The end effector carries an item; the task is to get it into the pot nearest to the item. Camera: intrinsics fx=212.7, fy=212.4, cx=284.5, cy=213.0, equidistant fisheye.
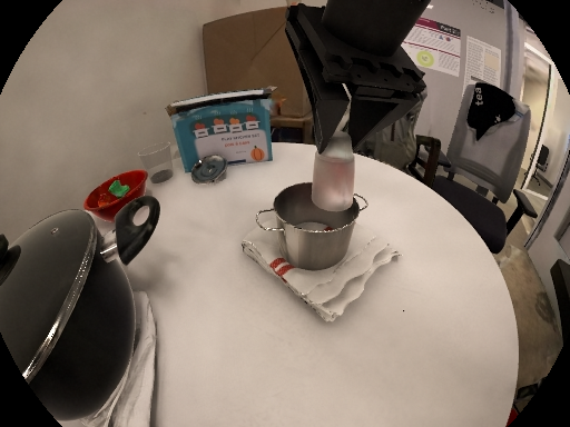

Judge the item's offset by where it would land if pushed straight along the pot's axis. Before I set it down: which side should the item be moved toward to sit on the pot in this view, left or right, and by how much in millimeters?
Left, 16.4 millimeters
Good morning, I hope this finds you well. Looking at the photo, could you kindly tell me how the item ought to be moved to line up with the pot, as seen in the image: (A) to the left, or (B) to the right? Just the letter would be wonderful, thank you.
A
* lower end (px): [332, 199]
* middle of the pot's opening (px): [316, 203]
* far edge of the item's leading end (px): [332, 188]
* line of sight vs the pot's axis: 57°
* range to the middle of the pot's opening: 23.3 cm
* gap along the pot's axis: 5.8 mm
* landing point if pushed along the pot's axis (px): [331, 203]
